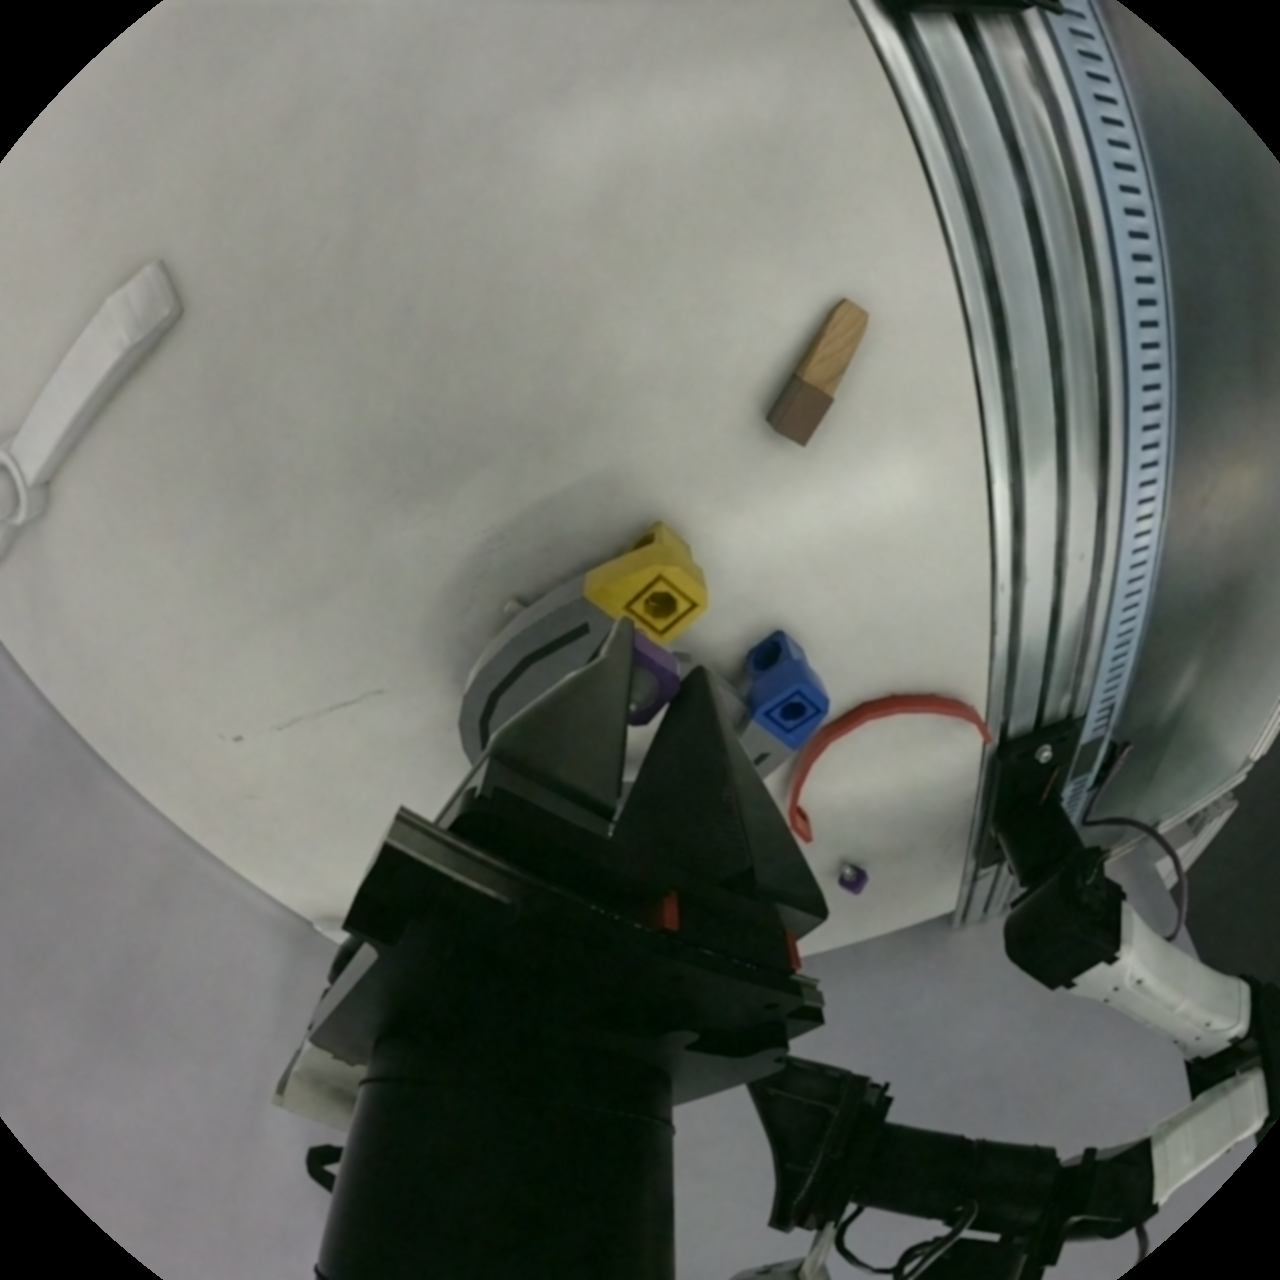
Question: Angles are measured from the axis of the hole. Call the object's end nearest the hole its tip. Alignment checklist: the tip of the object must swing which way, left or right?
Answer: left

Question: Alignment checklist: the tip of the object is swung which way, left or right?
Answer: right

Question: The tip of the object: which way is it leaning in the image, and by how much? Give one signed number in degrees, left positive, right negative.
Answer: -2°

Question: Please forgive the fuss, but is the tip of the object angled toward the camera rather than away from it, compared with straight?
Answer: No

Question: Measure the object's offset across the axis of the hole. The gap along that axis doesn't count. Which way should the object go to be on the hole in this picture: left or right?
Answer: right

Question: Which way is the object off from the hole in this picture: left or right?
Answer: left

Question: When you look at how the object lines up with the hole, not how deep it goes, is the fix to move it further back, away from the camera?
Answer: Yes

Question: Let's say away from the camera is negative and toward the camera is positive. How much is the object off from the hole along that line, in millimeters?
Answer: +4.2 mm

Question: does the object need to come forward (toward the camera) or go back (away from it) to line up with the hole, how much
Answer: back, 4.2 mm
